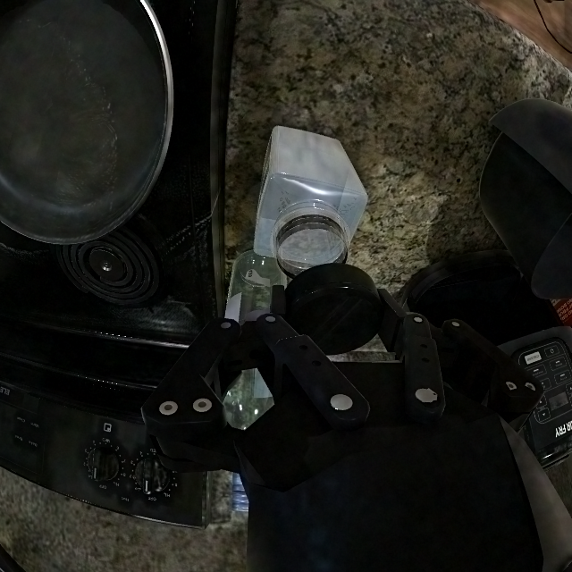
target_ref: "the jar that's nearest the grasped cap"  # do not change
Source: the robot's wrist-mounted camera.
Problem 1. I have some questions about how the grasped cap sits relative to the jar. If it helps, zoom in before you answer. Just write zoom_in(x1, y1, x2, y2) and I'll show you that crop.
zoom_in(250, 200, 440, 390)
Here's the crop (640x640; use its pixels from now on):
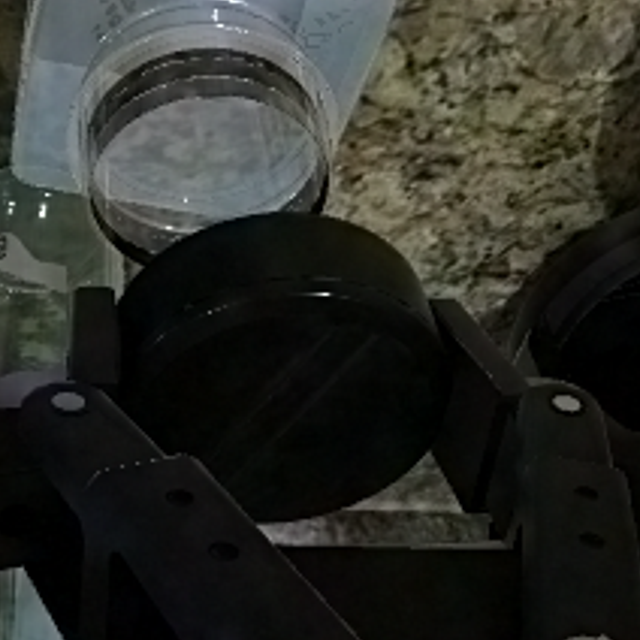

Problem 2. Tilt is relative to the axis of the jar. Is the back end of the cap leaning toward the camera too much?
Yes

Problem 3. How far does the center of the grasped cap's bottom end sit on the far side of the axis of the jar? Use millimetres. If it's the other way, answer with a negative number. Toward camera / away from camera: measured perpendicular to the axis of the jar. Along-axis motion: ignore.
4.6

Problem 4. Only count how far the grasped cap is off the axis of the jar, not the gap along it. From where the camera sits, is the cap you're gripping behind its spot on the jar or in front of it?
Behind

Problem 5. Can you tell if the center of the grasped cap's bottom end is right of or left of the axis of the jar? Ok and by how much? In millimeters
7.0 mm right

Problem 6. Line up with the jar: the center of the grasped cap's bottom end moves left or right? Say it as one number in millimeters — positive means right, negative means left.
-7.0

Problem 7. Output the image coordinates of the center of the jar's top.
x=210, y=193

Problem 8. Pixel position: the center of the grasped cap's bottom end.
x=269, y=339

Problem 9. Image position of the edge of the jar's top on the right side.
x=337, y=176

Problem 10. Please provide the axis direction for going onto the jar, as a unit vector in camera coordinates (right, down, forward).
[-0.01, -0.72, 0.69]

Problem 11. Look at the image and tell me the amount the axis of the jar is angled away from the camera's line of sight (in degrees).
41

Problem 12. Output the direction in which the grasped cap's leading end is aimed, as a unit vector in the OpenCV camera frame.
[-0.01, -0.65, 0.76]

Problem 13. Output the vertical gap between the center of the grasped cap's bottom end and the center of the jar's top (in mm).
34.0

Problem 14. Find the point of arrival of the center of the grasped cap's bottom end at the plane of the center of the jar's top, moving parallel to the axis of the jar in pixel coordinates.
x=248, y=206

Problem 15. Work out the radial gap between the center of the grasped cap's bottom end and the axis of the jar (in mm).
8.4
